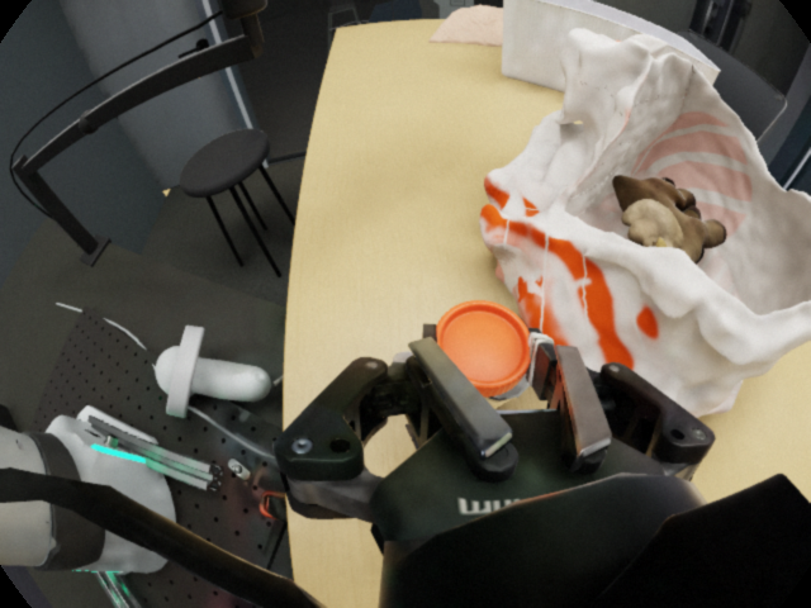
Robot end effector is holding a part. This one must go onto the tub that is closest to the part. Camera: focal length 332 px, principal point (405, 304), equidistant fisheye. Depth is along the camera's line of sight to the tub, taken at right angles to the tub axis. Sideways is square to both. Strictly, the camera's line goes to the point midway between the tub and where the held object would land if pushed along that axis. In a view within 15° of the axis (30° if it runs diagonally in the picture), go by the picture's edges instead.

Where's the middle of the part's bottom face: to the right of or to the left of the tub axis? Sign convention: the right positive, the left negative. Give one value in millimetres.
-11.7

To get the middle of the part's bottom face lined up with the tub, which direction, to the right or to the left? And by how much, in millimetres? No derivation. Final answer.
right, 11.7 mm

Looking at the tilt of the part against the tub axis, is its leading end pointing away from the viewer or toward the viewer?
toward

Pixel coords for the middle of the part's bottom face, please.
(481, 350)

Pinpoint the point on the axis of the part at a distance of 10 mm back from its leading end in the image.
(484, 340)

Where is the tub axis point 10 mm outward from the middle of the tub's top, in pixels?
(502, 355)

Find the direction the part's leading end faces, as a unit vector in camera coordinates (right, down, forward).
[0.01, 0.59, 0.81]

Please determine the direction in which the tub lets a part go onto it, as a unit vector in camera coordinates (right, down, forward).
[0.05, 0.49, 0.87]

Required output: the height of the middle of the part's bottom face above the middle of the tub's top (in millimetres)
17.4 mm

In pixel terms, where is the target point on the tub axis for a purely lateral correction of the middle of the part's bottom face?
(505, 350)
